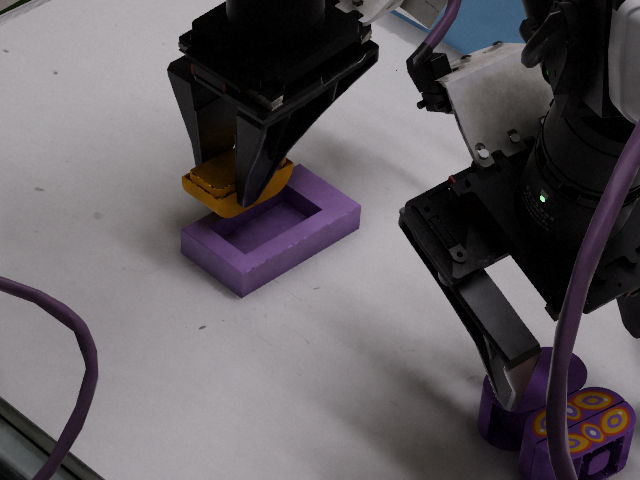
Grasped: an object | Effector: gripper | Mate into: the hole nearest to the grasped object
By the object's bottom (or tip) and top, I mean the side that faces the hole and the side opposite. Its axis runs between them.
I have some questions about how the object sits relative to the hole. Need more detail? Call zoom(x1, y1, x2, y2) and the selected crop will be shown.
zoom(50, 20, 370, 340)
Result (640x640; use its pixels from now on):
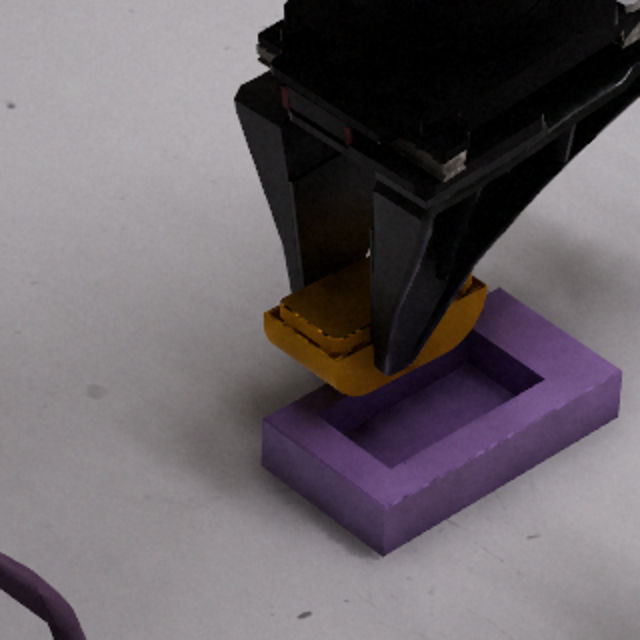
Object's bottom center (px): (372, 348)
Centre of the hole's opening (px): (431, 396)
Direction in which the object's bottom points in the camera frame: [-0.09, 0.79, 0.61]
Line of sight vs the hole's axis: 50°
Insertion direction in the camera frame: [-0.06, 0.76, 0.65]
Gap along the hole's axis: 5.4 mm
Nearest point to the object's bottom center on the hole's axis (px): (432, 383)
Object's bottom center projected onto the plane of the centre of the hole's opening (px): (372, 362)
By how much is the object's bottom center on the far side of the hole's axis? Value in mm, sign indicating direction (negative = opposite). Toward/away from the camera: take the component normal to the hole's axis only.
15.3
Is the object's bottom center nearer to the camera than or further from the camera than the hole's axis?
Further
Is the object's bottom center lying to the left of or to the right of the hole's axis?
Left
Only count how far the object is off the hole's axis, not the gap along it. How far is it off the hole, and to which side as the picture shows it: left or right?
18.6 mm to the left
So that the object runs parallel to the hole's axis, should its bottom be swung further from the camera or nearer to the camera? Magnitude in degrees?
Further, 2°
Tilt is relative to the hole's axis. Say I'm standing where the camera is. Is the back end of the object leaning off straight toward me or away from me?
Away
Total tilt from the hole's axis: 3°
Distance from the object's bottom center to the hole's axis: 24.1 mm
